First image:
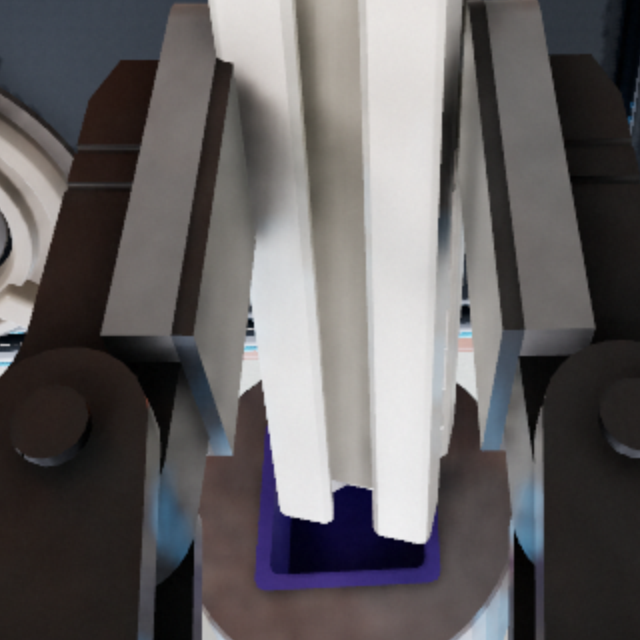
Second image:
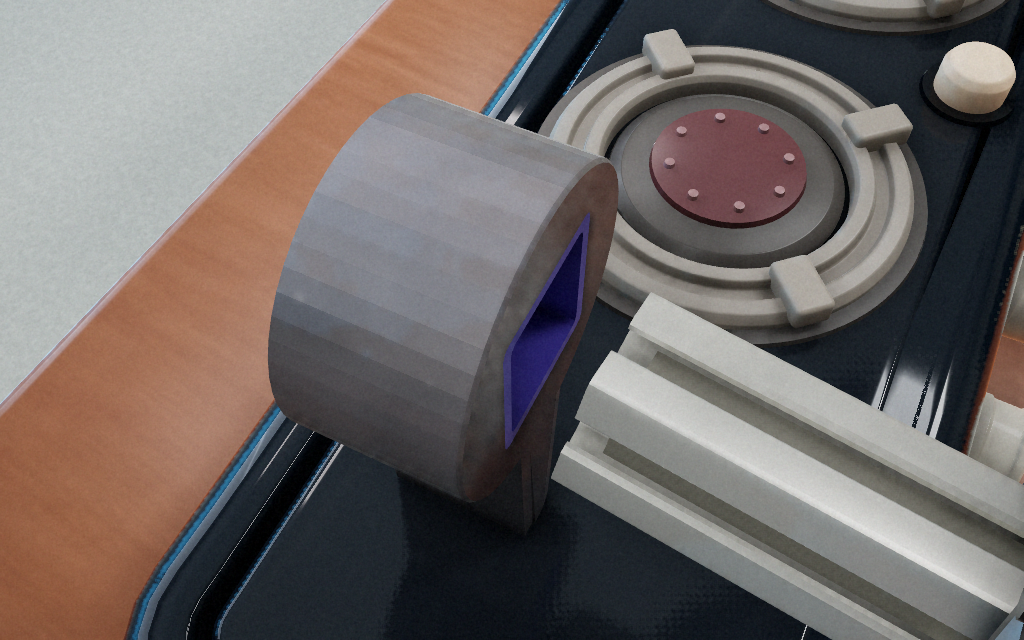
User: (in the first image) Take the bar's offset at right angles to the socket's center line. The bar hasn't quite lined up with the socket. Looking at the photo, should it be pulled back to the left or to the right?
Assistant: It should be pulled back to the left.
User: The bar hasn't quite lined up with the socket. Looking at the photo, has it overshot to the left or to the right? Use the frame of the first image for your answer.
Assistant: It has overshot to the right.
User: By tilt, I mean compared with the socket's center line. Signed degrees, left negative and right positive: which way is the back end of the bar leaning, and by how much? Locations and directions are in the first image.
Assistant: +5°
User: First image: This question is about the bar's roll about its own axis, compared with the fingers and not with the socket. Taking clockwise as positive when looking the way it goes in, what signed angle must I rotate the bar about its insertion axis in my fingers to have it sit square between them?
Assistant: -13°
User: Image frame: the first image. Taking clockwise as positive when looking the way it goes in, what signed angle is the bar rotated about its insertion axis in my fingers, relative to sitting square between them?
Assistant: 13°
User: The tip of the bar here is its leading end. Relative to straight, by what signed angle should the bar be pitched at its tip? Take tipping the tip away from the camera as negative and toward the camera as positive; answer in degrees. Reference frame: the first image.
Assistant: -5°
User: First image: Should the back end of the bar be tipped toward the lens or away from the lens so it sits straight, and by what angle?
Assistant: Toward the lens, 5°
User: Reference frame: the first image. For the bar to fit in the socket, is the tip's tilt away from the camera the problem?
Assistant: No
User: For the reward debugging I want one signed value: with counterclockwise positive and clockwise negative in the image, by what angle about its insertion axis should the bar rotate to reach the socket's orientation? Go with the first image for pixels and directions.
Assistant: 14°
